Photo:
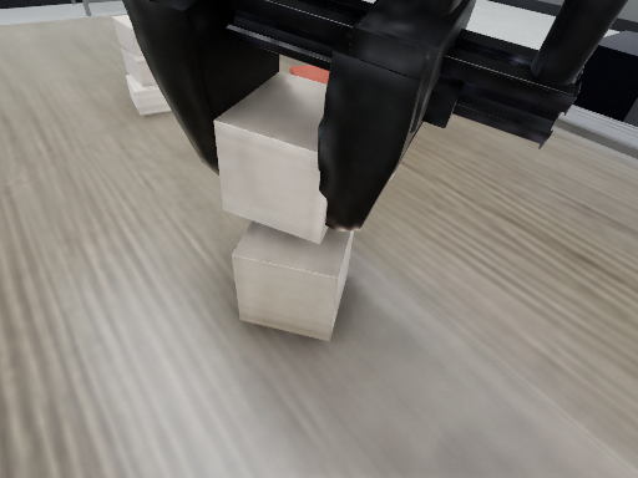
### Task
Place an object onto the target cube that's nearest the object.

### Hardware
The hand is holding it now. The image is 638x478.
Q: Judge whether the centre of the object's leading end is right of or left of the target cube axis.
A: left
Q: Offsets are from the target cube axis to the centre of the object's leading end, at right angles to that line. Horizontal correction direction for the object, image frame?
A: right
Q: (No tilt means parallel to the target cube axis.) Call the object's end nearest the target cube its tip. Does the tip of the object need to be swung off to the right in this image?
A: Yes.
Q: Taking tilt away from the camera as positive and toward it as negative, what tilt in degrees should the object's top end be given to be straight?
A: +7°
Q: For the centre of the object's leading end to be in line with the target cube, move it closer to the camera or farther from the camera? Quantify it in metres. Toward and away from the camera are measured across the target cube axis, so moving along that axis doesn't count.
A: closer, 0.010 m
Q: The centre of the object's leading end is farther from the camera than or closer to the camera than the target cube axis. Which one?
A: farther
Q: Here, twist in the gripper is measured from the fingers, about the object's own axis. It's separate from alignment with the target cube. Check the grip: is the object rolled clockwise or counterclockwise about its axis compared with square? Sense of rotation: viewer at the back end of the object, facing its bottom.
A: counterclockwise
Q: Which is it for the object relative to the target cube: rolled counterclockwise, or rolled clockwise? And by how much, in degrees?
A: clockwise, 6°
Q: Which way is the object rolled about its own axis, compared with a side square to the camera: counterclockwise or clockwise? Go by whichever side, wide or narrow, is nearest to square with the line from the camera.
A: clockwise
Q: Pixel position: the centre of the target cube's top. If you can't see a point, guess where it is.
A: (298, 231)
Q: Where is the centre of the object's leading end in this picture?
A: (291, 195)
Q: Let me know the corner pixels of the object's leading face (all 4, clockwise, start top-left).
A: (267, 154), (351, 181), (319, 245), (222, 210)
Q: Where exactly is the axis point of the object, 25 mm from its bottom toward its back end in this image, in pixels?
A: (296, 120)
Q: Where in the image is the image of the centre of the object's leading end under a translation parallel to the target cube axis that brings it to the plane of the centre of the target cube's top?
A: (290, 208)
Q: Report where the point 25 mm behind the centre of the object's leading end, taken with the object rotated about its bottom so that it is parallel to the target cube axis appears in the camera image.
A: (291, 113)
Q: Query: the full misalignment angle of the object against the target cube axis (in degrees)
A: 8°
